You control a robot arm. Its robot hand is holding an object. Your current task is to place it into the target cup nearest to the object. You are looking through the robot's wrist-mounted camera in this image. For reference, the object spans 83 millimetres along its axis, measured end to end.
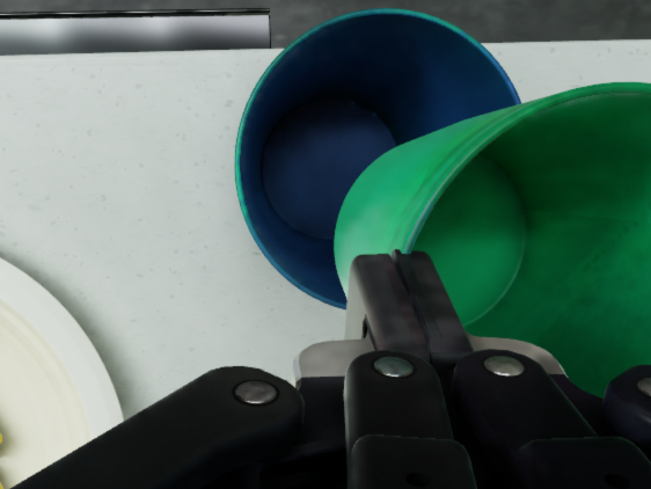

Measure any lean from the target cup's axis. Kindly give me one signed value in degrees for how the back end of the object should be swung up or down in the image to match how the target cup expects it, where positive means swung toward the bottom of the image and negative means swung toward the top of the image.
-6°
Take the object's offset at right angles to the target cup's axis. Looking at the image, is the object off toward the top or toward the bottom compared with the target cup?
It's off toward the bottom of the image.
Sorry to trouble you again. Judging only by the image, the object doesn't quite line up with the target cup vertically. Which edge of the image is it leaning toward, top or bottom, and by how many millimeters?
Bottom, 19 mm
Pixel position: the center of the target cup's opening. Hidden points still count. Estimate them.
[385, 164]
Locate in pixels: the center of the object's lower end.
[431, 240]
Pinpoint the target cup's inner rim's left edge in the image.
[240, 164]
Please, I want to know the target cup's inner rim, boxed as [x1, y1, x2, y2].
[240, 13, 526, 309]
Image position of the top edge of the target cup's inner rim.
[388, 13]
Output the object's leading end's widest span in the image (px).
208 px
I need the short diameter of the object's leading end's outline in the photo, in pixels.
189 px
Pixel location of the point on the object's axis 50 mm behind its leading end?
[520, 279]
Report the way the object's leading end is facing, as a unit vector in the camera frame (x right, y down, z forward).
[-0.17, -0.25, 0.95]
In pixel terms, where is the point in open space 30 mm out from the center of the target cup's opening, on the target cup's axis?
[415, 161]
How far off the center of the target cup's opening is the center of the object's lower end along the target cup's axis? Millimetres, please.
Can't tell exactly when looking along the axis: about 0 to 17 mm. A side view would settle it.
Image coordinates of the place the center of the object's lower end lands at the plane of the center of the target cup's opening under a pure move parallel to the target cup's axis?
[418, 237]
